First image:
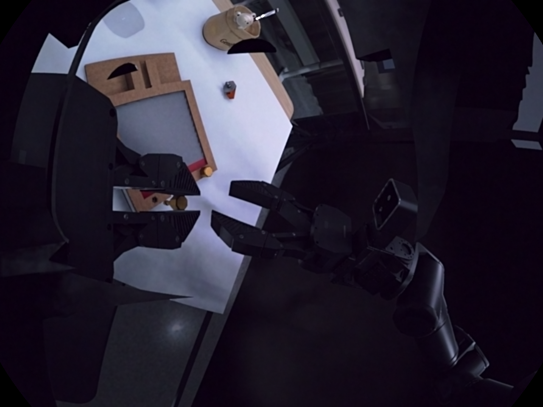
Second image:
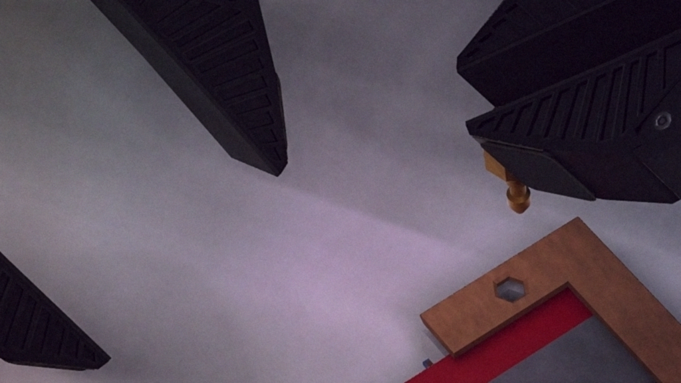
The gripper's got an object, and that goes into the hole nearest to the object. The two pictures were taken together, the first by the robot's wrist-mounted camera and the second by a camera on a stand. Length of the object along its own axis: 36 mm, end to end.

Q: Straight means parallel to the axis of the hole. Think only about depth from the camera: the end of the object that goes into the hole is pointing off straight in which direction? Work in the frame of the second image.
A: Away from the camera
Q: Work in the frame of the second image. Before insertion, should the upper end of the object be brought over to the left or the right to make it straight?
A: right
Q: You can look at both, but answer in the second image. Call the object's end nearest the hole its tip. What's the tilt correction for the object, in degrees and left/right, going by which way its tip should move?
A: 3° left
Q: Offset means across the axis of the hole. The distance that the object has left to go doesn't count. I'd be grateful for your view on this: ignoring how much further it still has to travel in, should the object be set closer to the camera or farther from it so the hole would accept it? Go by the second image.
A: closer
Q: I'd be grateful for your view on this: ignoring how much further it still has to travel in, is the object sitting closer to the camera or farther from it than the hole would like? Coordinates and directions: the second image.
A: farther
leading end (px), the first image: [163, 203]
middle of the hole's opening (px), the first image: [154, 200]
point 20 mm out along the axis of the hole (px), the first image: [162, 200]
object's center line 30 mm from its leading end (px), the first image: [178, 202]
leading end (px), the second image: [520, 210]
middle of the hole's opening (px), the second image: [510, 286]
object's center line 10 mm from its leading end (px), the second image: [517, 188]
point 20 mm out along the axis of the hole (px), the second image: [510, 243]
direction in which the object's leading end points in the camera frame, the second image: [0.11, 0.55, 0.83]
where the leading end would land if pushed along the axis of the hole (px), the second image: [519, 276]
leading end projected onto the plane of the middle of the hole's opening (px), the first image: [152, 202]
